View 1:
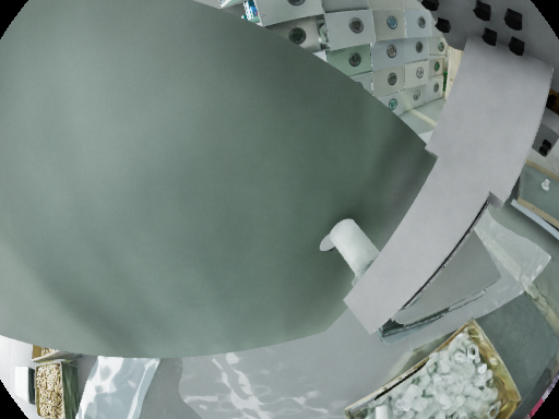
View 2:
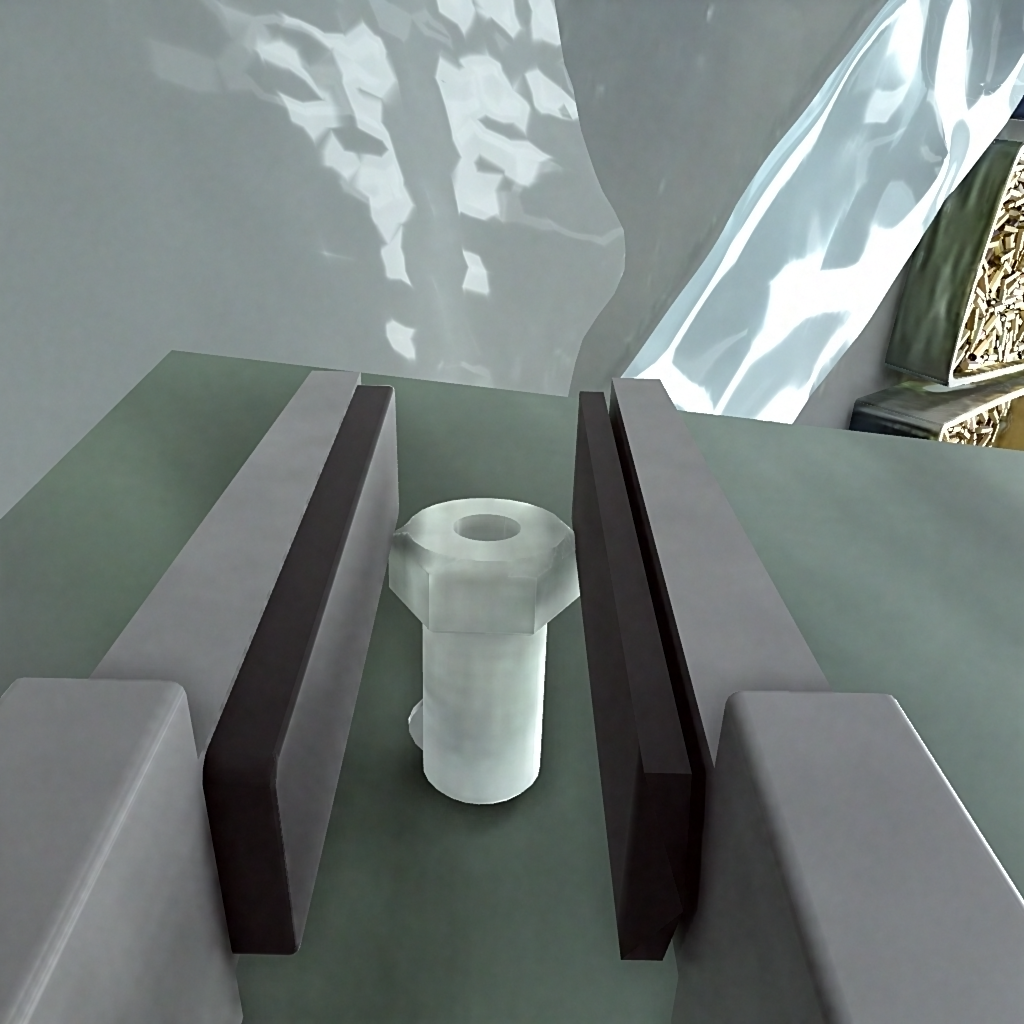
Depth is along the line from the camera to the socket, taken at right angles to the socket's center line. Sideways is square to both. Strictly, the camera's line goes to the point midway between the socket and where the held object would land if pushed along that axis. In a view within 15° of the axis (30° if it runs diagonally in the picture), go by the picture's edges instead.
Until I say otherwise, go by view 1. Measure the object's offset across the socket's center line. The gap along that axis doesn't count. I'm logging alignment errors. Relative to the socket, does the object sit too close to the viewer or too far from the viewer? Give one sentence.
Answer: It sits too close to the viewer.
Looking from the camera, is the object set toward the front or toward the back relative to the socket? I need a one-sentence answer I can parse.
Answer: It is set toward the front.
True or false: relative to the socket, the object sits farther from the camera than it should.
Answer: False
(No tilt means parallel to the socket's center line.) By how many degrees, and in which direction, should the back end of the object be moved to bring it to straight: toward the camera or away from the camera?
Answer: 8°, toward the camera
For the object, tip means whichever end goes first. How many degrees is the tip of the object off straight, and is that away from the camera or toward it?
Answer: 8°, toward the camera
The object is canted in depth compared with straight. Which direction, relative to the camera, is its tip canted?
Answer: Toward the camera
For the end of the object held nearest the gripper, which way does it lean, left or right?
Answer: left
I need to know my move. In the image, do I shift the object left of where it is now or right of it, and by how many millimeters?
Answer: Left of it, 6.0 mm
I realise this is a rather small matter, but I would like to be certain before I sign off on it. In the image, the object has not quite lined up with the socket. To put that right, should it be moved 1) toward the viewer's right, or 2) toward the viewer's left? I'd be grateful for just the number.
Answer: 2
